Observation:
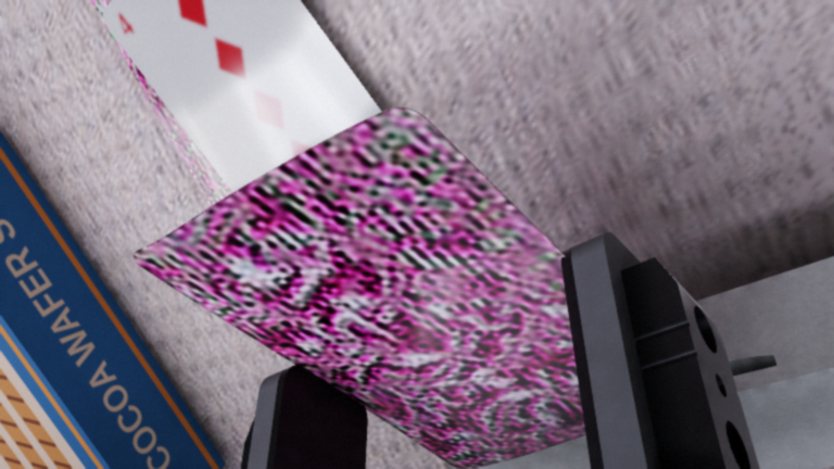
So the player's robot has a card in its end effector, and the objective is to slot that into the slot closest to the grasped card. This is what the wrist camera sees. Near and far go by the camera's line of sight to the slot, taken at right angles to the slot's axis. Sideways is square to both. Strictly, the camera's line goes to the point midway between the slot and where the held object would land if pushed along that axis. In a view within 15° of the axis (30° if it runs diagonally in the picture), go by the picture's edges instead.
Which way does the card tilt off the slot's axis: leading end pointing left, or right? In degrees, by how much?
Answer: Right, 3°
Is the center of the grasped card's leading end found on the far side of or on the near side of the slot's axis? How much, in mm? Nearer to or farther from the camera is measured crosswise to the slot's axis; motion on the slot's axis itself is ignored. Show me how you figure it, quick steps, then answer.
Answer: Leading end at [573, 438], slot at [629, 393]
Gap along the axis ≈ 9.8 mm
Pushed straight in, it lands at [595, 458]
Its miss has a component of 22.4 px to the near side
Scale that way ≈ 4.11 px/mm
Offset = 22.4 / 4.11 = 5.5 mm
So: Near side, 5.5 mm
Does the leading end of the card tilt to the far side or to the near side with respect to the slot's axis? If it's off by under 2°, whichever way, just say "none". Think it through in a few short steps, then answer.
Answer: Leading end at [573, 438]
50 mm back along its center line: [418, 319]
If it were straight, that would be at [429, 305]
The difference has a component of 1.7 px to the near side
At about 3.87 px/mm, that's 1.7 / 3.87 = 0.4 mm
Its tail end leans asin(0.4 / 50) = 0° that way
So: none
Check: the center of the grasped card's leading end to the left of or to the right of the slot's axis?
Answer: Left
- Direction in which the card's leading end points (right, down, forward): [0.62, 0.54, 0.56]
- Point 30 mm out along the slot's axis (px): [562, 320]
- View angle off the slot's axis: 37°
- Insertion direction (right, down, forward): [0.59, 0.59, 0.56]
